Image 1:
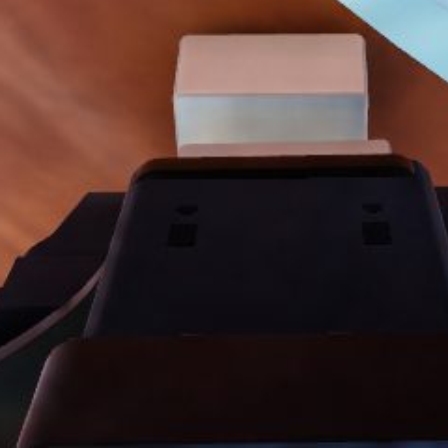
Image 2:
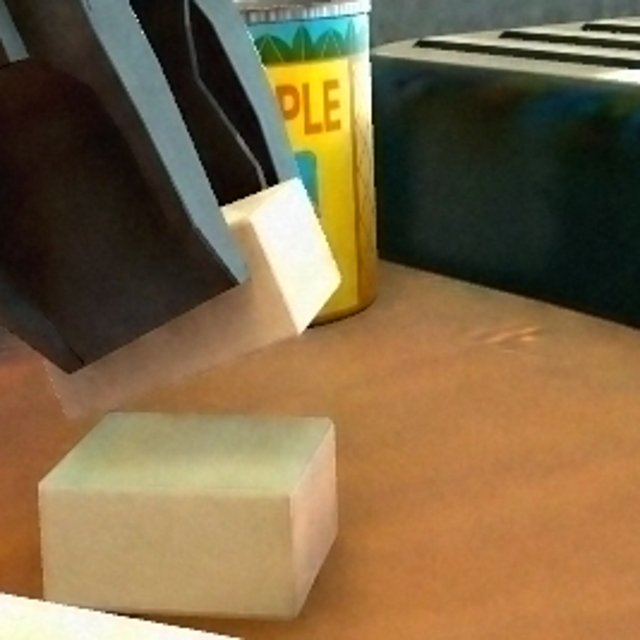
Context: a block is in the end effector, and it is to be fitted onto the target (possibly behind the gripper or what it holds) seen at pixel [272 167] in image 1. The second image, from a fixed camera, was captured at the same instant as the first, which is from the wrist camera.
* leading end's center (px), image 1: (286, 232)
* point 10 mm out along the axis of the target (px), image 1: (270, 213)
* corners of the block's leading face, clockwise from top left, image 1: (178, 142), (390, 137), (390, 319), (186, 324)
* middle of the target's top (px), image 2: (191, 447)
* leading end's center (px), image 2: (213, 350)
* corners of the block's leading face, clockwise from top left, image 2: (67, 426), (138, 361), (345, 281), (301, 337)
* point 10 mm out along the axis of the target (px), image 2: (188, 366)
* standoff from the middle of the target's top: 11.4 mm
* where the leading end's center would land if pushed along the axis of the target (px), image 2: (217, 442)
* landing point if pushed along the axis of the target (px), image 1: (287, 179)
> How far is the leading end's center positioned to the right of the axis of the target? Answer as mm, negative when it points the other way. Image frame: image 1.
2.4
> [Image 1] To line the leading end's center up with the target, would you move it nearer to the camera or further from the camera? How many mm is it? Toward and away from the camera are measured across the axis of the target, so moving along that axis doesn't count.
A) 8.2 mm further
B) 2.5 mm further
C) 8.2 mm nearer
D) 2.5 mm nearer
D
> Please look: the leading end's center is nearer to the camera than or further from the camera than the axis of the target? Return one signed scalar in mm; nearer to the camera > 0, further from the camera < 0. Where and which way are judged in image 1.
-2.5
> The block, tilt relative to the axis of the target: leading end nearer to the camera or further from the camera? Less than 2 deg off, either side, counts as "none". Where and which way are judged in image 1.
further
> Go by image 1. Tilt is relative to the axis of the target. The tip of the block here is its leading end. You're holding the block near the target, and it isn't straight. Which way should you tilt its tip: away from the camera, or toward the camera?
toward
